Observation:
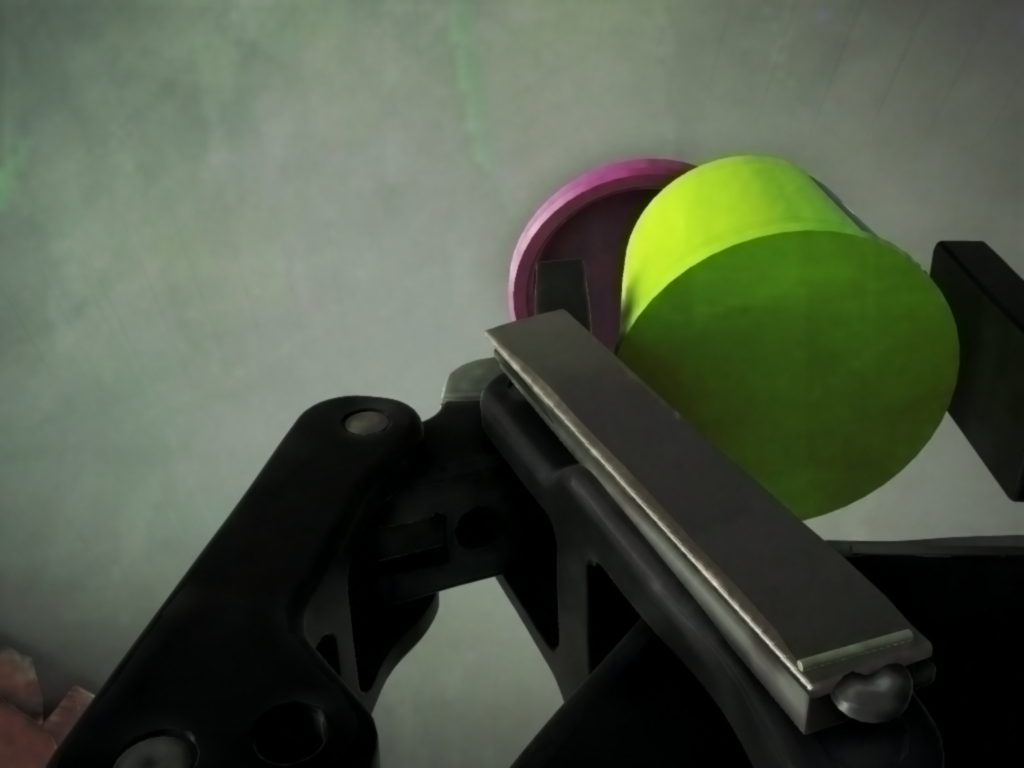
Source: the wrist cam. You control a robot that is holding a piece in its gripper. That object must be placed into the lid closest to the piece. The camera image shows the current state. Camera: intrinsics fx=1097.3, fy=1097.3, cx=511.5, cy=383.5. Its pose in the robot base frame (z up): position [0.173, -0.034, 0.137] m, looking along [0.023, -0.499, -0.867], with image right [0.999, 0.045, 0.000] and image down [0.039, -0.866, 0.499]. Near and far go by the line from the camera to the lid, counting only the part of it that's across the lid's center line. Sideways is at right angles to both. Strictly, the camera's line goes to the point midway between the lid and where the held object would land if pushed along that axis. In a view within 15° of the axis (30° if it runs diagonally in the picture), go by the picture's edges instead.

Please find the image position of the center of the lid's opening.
(639, 290)
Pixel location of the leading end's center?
(732, 255)
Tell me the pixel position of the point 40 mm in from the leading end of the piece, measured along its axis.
(783, 360)
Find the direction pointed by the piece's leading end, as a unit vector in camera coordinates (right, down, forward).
[0.00, -0.47, 0.88]
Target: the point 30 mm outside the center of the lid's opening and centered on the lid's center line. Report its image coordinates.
(657, 366)
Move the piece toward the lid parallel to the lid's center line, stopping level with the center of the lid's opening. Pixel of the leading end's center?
(717, 219)
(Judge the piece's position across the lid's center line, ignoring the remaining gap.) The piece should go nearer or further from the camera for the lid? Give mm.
Further, 8.7 mm.
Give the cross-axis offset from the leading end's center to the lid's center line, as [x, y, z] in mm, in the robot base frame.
[-12.9, -15.1, 0.0]
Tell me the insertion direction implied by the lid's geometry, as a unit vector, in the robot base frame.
[0.00, 0.00, -1.00]
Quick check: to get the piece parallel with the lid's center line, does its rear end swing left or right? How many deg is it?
left, 1°
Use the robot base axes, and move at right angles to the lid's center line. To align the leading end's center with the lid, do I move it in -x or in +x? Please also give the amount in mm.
-x, 12.9 mm
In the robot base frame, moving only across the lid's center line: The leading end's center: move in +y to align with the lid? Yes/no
no
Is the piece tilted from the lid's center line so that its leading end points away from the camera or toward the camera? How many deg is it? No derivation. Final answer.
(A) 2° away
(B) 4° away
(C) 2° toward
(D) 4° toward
A
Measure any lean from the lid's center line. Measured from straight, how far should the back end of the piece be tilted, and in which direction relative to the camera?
2°, away from the camera
